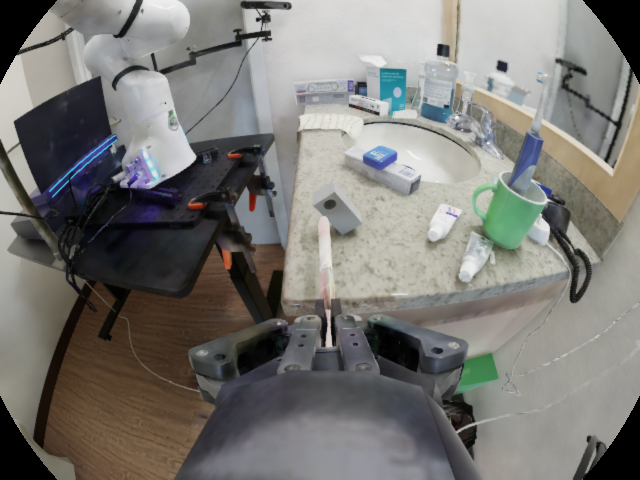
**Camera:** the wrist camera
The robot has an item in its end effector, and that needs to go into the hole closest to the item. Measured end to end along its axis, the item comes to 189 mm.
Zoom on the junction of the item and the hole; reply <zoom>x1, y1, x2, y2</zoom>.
<zoom>280, 170, 380, 270</zoom>
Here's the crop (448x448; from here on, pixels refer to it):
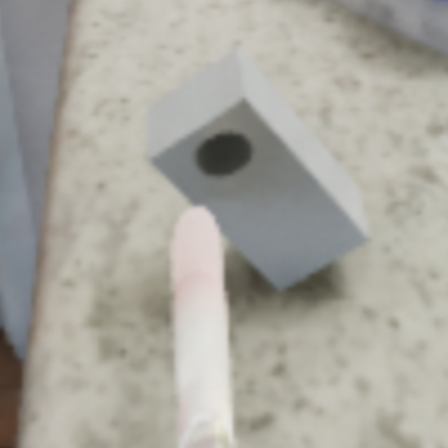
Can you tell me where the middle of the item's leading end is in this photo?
(194, 215)
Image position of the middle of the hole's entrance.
(223, 154)
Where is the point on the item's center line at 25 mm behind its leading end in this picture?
(197, 282)
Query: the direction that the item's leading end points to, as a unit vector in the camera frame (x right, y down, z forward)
[-0.02, -0.67, 0.75]
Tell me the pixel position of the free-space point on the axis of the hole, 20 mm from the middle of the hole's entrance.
(228, 203)
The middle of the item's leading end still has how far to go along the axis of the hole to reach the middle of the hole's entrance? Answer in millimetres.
18 mm
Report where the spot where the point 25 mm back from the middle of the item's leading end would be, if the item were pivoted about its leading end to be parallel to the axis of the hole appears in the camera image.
(199, 285)
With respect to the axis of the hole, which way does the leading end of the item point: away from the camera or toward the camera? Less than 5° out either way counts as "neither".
neither
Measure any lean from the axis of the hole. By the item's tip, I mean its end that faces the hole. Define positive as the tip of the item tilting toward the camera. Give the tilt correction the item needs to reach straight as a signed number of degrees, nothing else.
2
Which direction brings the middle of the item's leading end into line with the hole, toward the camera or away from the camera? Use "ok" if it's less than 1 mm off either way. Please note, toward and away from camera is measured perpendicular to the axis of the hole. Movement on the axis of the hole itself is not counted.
toward
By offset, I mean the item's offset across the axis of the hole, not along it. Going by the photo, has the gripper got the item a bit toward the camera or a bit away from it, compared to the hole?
A bit away from the camera, 4 mm.
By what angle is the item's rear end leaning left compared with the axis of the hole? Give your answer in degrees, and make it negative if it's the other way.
1
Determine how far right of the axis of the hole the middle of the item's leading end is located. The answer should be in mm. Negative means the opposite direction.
-8
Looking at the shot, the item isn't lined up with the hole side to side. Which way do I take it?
Right
